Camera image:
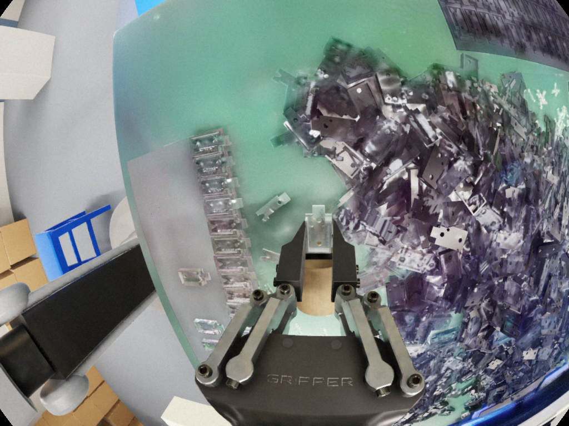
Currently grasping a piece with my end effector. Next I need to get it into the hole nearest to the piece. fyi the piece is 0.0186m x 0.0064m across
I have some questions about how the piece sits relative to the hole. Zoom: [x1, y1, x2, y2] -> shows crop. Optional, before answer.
[280, 180, 380, 280]
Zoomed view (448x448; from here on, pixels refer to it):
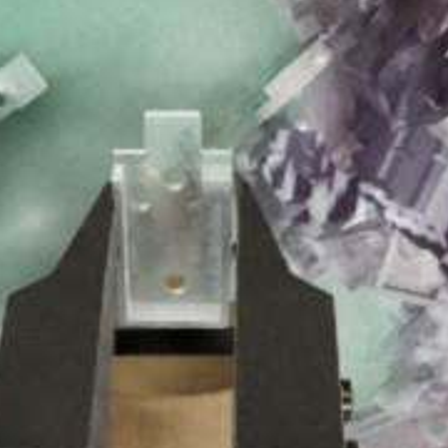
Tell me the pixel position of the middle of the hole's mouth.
(176, 341)
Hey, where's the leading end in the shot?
(174, 315)
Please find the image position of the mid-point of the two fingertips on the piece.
(173, 188)
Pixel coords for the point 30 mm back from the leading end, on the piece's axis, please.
(172, 165)
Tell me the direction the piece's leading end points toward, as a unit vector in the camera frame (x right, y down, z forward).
[0.09, 0.86, 0.50]
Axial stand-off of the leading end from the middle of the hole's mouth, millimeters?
4.5 mm
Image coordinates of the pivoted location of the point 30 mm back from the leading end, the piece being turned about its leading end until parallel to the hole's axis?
(168, 144)
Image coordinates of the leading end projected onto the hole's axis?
(176, 317)
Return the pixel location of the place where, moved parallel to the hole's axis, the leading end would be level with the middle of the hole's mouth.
(175, 340)
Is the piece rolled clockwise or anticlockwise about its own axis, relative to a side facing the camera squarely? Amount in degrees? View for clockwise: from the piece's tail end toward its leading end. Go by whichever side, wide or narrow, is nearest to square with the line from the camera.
clockwise, 3.0°
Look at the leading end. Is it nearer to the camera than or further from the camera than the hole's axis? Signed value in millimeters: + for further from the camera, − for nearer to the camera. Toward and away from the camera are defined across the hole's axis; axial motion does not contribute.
0.7
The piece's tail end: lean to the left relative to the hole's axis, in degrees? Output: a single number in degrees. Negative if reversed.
-1.0
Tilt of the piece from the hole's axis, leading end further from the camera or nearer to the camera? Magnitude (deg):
further, 16.4°
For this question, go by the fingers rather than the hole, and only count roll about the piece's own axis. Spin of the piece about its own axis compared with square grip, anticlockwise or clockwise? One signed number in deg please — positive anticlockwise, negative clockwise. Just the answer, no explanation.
-1.5
